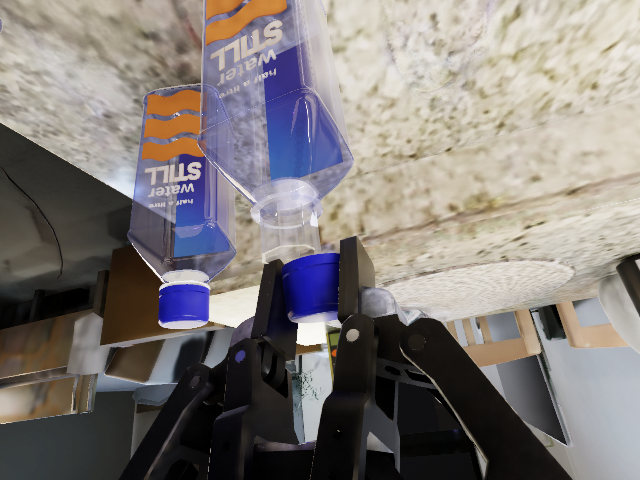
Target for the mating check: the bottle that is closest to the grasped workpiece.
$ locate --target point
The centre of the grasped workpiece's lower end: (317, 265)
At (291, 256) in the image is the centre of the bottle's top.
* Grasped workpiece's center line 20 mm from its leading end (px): (324, 311)
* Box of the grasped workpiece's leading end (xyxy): [281, 253, 353, 276]
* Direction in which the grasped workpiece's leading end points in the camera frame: [-0.14, -0.92, 0.35]
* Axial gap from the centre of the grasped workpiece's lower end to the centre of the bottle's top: 3.4 mm
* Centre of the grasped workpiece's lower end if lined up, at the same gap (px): (291, 264)

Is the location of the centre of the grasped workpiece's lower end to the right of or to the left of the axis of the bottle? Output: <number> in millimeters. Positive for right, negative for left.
10.8

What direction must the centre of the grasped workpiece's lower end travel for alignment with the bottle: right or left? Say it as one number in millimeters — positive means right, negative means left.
-10.8

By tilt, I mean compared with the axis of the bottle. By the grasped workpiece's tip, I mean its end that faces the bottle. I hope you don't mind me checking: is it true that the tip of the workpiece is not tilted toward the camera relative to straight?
No

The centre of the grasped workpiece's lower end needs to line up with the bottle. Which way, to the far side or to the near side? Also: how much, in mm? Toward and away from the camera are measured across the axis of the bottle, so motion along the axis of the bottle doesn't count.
Near side, 5.4 mm

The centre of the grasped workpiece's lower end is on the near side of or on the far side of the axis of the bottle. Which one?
Far side
